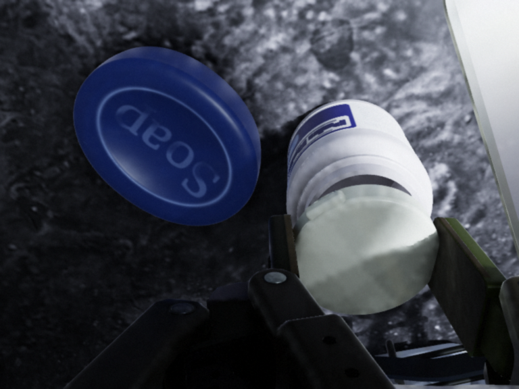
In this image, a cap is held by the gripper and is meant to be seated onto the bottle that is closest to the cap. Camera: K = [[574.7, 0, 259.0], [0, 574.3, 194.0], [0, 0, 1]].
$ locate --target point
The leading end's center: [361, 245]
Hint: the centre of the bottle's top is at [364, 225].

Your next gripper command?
Tilt the cap's tail end 9° to the near side, pivoting on its leading end. Shift the cap 2.4 mm right and 2.3 mm to the near side. Then slide it straight on.
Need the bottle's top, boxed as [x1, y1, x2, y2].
[304, 170, 425, 276]
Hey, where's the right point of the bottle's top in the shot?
[424, 211]
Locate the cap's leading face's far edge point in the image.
[374, 296]
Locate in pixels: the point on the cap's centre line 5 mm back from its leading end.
[363, 255]
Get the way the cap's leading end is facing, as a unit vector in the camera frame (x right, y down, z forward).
[-0.01, -0.54, 0.84]
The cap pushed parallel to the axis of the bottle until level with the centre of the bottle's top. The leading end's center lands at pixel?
[358, 233]
